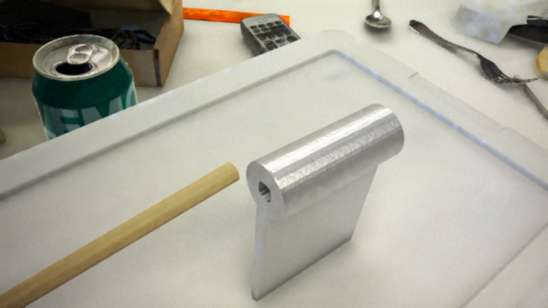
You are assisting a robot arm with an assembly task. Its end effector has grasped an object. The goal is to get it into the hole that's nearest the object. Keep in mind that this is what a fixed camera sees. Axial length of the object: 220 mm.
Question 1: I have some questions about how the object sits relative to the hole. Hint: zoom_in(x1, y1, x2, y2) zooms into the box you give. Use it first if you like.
zoom_in(150, 130, 300, 280)
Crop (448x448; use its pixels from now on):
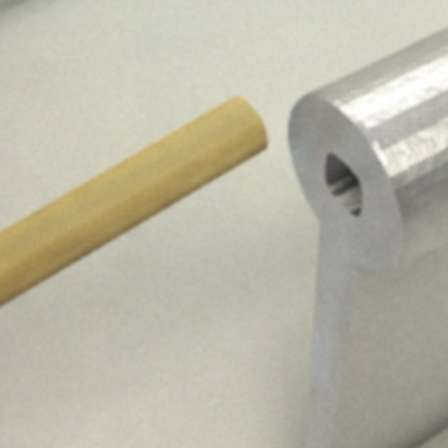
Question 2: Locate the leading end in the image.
(253, 120)
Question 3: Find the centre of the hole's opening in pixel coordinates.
(343, 184)
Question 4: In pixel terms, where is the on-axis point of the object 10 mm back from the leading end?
(163, 173)
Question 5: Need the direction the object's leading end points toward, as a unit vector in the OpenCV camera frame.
[0.81, -0.48, 0.35]
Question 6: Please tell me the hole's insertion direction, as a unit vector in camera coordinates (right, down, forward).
[0.79, -0.38, 0.48]
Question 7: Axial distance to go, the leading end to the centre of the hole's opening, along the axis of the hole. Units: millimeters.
6.1 mm
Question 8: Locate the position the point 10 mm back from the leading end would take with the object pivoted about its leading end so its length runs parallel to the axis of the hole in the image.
(163, 163)
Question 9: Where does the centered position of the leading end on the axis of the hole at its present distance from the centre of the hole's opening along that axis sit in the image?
(292, 211)
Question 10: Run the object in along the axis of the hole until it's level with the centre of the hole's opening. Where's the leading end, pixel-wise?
(305, 95)
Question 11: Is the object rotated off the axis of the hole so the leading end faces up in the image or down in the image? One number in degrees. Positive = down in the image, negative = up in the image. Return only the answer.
-4
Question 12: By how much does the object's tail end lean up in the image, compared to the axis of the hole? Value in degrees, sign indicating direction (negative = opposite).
-4
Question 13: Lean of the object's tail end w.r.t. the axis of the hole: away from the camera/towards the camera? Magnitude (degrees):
8° away
